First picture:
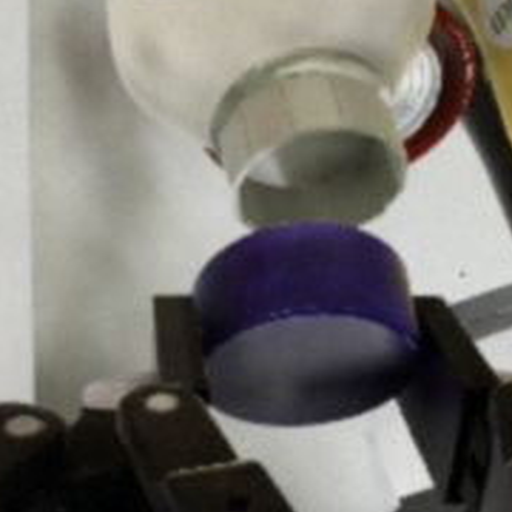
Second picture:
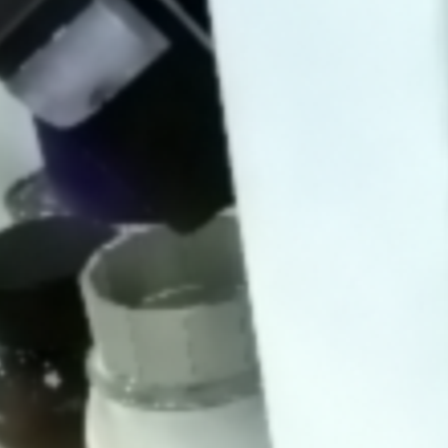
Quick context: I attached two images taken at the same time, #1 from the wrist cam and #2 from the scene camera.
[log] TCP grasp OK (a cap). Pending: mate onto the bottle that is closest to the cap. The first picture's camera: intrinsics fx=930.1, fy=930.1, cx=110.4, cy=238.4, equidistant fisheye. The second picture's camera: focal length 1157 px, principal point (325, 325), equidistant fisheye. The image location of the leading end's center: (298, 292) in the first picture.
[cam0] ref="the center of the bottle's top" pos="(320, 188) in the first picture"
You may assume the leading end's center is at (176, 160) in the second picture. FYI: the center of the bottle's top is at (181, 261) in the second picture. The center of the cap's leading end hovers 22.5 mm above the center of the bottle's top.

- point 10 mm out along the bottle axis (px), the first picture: (331, 228)
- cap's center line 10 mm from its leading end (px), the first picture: (303, 338)
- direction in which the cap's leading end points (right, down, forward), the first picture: [0.02, -0.79, 0.62]
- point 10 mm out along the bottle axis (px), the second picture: (172, 210)
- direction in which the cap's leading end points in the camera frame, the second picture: [0.10, 0.79, 0.60]
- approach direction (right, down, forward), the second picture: [0.09, 0.85, 0.52]
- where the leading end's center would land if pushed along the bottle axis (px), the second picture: (195, 282)
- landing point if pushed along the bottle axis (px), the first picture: (276, 195)
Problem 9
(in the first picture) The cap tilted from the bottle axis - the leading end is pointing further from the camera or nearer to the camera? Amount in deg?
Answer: further, 3.6°
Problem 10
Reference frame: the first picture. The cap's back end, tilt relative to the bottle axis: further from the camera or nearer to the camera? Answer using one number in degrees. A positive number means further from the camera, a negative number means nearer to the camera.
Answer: -3.6
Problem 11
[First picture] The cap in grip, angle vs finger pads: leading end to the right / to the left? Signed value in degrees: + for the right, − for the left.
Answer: 0.1
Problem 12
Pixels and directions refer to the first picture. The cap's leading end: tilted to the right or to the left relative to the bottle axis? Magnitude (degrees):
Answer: right, 4.6°
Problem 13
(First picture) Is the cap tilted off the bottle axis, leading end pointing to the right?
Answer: yes
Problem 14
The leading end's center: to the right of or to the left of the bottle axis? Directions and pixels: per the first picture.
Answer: left
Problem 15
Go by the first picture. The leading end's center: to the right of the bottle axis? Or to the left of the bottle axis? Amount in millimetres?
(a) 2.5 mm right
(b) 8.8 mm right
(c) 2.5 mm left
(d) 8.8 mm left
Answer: d
